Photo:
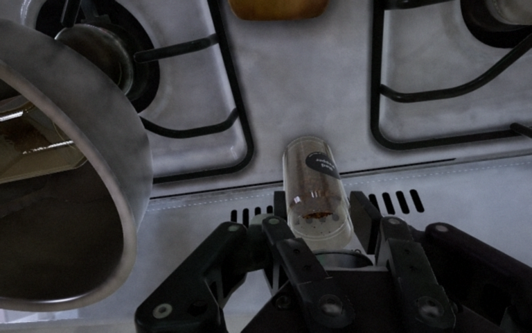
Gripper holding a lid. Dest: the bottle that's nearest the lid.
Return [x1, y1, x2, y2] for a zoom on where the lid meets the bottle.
[260, 160, 390, 290]
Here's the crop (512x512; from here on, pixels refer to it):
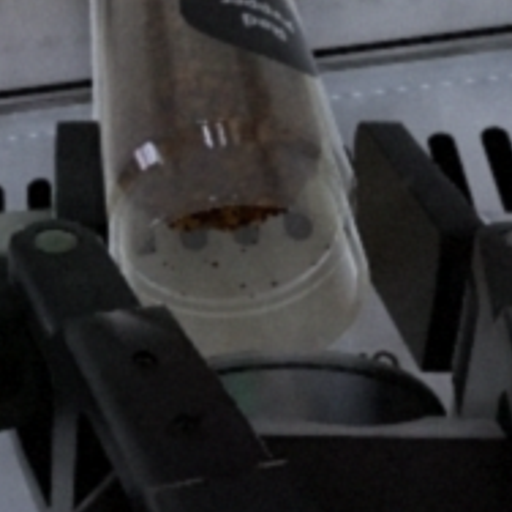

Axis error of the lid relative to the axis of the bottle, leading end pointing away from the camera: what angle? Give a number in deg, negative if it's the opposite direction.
-11

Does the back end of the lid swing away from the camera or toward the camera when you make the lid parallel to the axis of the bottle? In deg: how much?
11 degrees toward

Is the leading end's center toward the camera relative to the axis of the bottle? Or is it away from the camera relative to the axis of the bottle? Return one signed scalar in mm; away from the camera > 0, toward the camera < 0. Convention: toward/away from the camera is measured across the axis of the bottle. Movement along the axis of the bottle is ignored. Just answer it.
0
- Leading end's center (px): (264, 434)
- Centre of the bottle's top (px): (239, 292)
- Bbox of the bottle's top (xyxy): [111, 195, 370, 378]
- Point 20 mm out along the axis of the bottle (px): (258, 403)
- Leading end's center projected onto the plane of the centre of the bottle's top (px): (239, 293)
